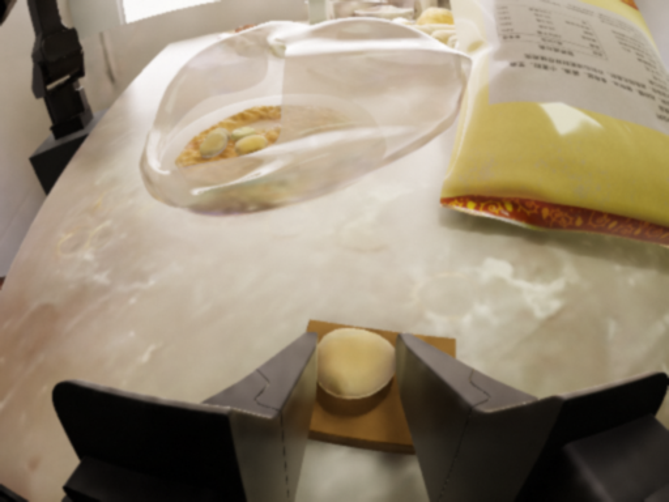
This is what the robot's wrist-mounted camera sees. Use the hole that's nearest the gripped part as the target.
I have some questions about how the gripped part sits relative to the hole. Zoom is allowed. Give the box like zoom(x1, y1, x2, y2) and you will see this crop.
zoom(230, 330, 400, 500)
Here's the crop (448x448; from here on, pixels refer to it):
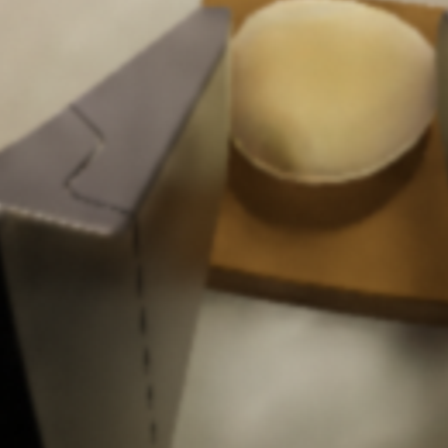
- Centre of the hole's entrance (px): (321, 134)
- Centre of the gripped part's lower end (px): (327, 104)
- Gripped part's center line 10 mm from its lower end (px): (332, 56)
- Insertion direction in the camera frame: [0.02, 0.73, 0.69]
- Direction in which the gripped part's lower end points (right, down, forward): [-0.03, 0.83, 0.56]
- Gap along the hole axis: 15 mm
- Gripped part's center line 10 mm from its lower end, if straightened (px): (329, 67)
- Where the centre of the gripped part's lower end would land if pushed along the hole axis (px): (324, 150)
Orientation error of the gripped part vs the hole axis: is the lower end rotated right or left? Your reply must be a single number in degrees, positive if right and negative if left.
-2
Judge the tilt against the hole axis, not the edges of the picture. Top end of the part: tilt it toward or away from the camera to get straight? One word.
toward
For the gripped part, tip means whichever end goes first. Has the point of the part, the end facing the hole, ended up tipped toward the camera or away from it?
Toward the camera
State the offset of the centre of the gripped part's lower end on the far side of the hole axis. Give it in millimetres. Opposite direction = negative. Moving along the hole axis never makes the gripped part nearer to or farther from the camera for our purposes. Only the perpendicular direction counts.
-3
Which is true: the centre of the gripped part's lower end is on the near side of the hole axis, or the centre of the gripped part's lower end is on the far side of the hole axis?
Near side
